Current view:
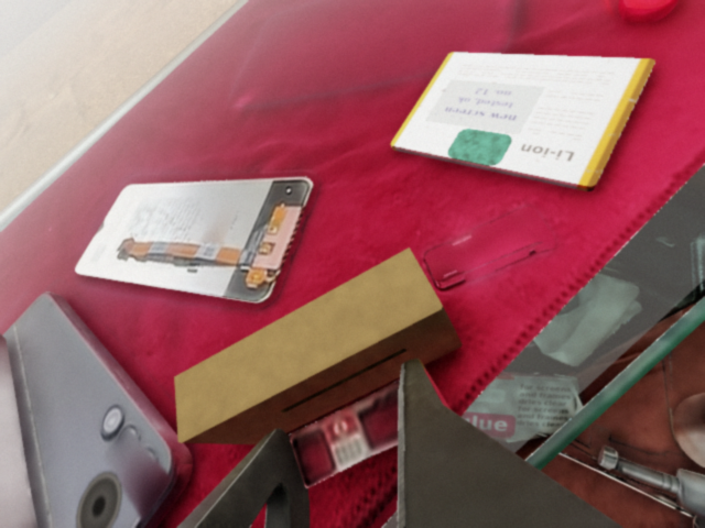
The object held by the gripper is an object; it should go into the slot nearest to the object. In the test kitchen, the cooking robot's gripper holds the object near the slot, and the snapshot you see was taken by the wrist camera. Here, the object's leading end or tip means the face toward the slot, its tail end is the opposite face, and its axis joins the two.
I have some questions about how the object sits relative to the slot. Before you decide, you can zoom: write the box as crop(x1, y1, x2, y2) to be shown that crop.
crop(240, 280, 450, 490)
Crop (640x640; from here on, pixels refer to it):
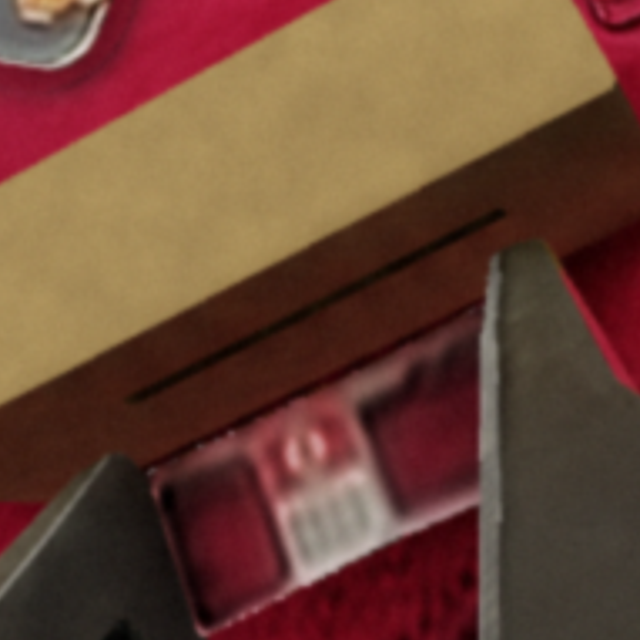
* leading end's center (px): [336, 373]
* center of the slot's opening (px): [310, 309]
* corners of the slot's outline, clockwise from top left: [118, 401], [500, 207], [508, 215], [136, 404]
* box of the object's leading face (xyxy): [140, 278, 530, 468]
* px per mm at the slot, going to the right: 10.0
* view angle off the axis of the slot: 73°
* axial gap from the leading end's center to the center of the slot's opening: 6.6 mm
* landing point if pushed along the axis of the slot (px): [314, 308]
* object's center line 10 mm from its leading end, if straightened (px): [372, 479]

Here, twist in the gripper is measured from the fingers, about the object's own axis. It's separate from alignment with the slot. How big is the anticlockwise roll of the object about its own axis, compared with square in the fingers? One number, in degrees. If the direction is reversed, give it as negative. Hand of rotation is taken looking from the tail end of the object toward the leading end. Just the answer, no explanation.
-10

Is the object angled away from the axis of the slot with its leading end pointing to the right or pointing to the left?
left

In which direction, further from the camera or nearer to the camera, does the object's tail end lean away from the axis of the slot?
further

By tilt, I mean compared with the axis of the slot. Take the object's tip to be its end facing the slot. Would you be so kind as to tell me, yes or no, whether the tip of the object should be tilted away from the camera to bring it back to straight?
Yes

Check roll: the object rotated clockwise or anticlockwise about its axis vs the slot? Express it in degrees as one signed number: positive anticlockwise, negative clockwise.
-9

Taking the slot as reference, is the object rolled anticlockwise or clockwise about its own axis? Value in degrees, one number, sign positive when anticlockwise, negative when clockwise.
-9
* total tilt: 11°
